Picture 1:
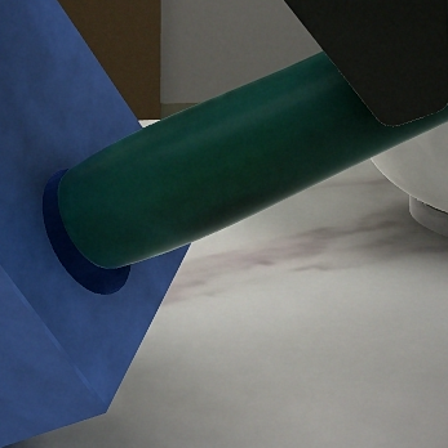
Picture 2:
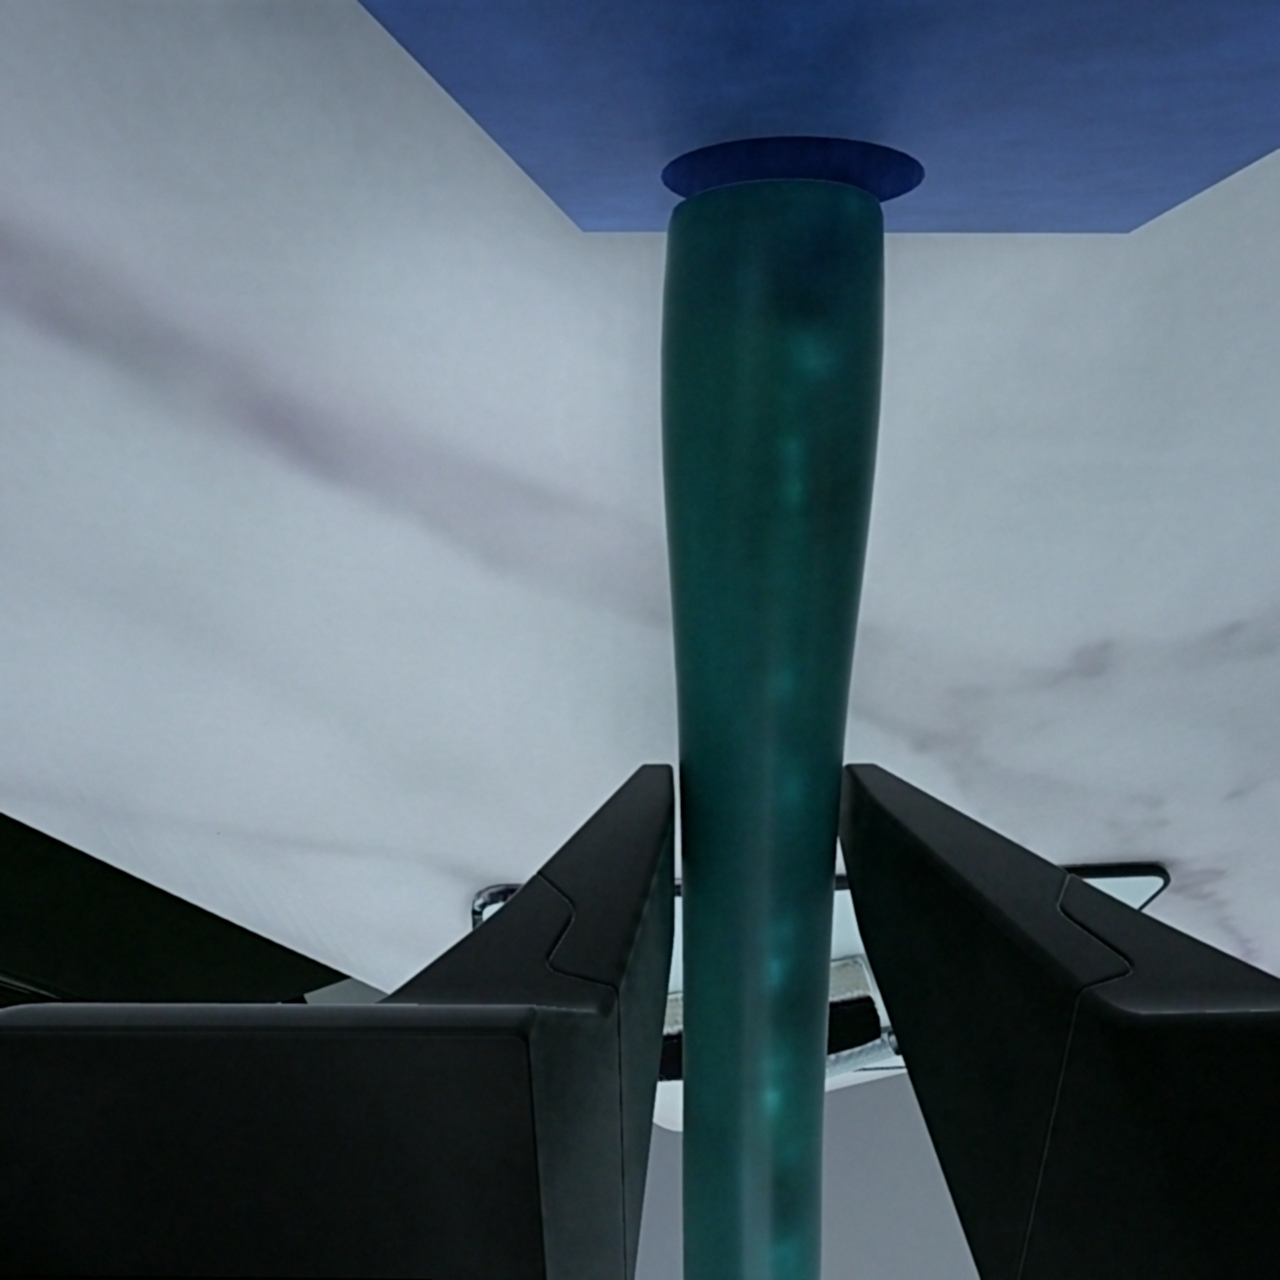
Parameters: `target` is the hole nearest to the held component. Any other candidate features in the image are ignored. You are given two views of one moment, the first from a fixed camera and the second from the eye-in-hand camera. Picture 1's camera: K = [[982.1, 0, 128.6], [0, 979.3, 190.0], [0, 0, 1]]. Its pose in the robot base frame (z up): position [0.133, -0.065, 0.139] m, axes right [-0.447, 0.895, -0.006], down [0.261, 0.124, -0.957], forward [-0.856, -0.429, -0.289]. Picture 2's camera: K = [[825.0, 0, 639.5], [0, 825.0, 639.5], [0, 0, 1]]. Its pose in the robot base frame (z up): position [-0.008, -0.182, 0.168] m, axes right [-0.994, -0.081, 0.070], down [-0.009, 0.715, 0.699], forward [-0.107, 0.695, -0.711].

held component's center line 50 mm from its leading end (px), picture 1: [308, 115]
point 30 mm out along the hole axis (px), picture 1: [208, 175]
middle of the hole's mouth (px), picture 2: [790, 180]
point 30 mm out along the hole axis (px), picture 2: [768, 468]
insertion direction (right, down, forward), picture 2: [0.04, -0.97, -0.25]
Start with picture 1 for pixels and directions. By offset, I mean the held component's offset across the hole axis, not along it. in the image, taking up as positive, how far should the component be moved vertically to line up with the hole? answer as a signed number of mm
-1.9 mm
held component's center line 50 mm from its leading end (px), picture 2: [764, 663]
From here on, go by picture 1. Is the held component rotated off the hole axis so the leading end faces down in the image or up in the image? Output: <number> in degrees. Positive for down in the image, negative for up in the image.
+0.5
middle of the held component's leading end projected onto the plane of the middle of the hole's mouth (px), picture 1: [79, 224]
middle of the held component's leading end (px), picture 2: [773, 203]
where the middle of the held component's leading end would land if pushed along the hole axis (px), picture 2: [775, 173]
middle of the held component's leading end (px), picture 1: [89, 220]
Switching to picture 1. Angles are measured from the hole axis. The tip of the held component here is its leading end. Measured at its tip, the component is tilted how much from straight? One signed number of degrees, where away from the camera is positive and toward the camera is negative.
-3.1°
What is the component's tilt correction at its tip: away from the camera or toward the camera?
The tip needs 3.1° away from the camera.
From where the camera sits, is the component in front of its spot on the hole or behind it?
in front
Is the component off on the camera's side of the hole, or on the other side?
the camera's side
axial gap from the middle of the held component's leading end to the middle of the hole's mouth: 2.8 mm
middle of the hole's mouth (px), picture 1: [88, 230]
